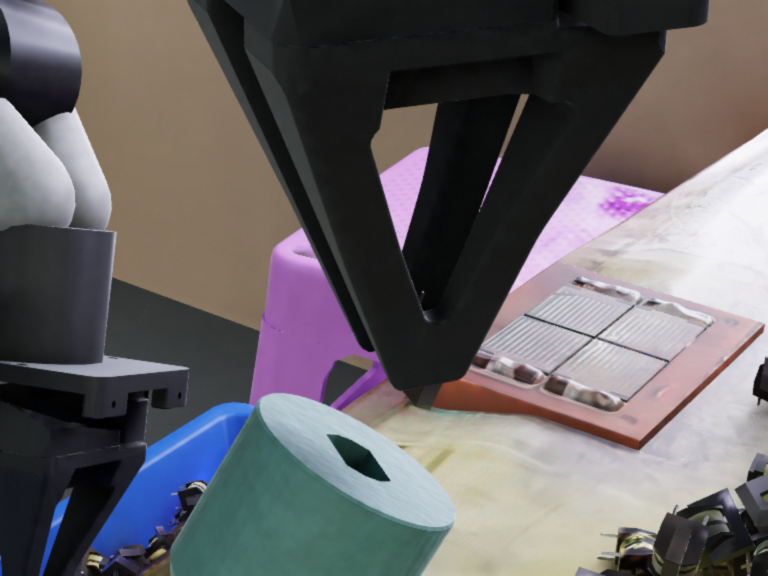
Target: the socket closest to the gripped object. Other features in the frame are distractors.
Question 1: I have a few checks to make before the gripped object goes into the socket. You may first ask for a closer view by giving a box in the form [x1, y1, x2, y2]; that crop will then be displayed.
[260, 330, 450, 520]
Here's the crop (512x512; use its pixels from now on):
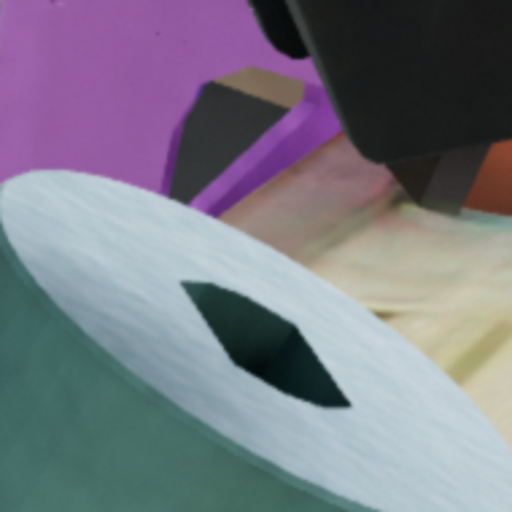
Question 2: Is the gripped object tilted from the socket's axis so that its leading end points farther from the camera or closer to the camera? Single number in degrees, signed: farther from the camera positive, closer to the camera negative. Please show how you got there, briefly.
If it were straight, the gripped object would be seen about 76° from end-on
It's seen about 71° from end-on
Its tail end leans 76 - 71 = 5° closer to the camera, so its leading end points farther from the camera
So: 5
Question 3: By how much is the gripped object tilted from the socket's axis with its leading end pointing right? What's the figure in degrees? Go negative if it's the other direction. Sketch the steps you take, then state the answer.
Leading end at (397, 161)
10 mm back along its center line: (452, 39)
If it were straight, that would be at (469, 45)
The difference has a component of 17.0 px left
At about 14.03 px/mm, that's 17.0 / 14.03 = 1.2 mm
Its tail end leans asin(1.2 / 10) = 7° that way, so its leading end points right
So: 7
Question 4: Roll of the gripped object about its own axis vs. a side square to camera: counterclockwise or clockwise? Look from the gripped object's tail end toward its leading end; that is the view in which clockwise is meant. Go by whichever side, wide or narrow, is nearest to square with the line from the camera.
counterclockwise
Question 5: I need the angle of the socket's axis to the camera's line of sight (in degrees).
73
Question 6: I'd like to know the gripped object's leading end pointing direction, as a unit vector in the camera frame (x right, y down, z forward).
[-0.39, 0.88, 0.26]
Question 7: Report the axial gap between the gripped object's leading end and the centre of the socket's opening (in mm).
16.4
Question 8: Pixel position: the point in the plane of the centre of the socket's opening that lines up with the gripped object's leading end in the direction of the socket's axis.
(282, 346)
